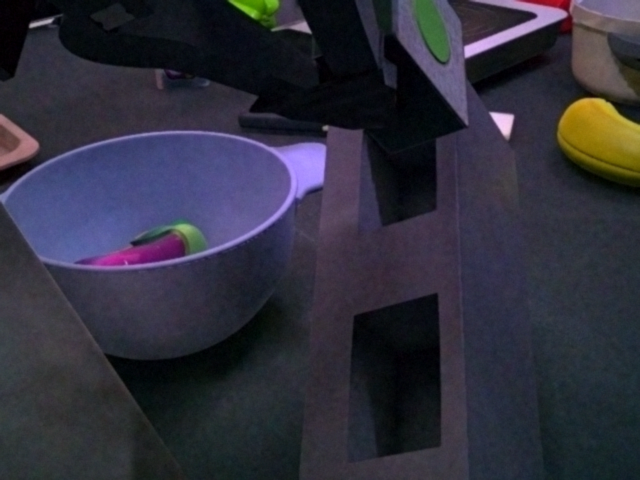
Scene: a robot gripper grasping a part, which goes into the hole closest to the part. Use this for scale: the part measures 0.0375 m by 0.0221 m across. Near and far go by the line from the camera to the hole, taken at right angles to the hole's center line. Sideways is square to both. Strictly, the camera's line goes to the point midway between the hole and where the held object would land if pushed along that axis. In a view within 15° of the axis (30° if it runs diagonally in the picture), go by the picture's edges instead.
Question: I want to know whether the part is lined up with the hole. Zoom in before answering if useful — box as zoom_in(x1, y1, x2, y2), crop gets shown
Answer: zoom_in(280, 0, 640, 360)
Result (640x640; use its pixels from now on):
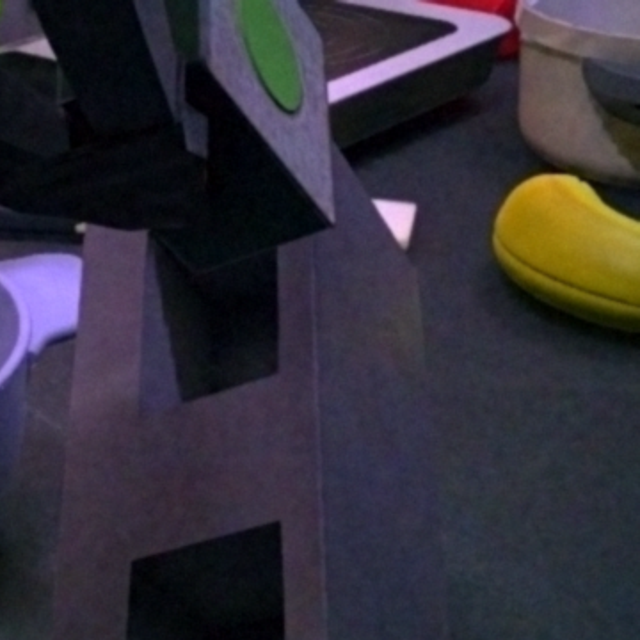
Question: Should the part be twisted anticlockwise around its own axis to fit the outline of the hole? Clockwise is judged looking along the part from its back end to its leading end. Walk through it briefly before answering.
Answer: Across its leading end, its midline runs from [199, 181] to [331, 130]
Matched to the hole, that would run from [199, 182] to [331, 129]
So it's rolled about 2° clockwise
Answer: Yes
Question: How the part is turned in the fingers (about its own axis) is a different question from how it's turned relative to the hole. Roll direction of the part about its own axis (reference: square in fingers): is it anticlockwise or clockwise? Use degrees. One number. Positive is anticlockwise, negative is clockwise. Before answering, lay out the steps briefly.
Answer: Across its leading end, its midline runs from [199, 181] to [331, 130]
Square in the fingers, that would run from [199, 178] to [331, 133]
So it's rolled about 3° anticlockwise
Answer: 3
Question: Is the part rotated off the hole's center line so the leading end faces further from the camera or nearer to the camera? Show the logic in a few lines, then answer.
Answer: If it were straight, the part would be seen about 52° from end-on
It's seen about 47° from end-on
Its back end leans 52 - 47 = 5° nearer to the camera, so its leading end points further from the camera
Answer: Further
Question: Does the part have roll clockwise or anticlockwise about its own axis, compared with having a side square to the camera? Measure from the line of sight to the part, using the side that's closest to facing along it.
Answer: Clockwise
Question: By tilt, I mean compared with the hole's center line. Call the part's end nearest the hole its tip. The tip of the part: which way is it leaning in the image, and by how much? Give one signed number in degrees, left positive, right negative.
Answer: -3°
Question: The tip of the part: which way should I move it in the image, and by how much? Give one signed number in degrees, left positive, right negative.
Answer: 3°
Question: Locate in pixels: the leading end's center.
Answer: [263, 156]
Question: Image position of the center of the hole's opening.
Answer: [208, 297]
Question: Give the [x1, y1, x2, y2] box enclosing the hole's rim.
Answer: [137, 181, 279, 418]
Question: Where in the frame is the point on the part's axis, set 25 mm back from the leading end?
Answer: [178, 51]
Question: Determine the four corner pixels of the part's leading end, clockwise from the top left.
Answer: [198, 88], [324, 36], [338, 233], [200, 281]
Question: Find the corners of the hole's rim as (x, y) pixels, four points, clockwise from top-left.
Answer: [146, 231], [275, 181], [279, 372], [137, 418]
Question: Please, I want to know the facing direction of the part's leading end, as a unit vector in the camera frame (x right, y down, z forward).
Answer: [0.55, 0.45, 0.71]
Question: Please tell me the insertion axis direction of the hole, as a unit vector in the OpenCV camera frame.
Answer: [0.53, 0.53, 0.66]
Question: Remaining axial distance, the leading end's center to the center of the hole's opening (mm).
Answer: 16.8 mm
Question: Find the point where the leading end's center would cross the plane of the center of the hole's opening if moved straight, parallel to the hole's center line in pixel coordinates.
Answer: [312, 226]
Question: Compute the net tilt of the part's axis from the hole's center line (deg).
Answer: 6 degrees
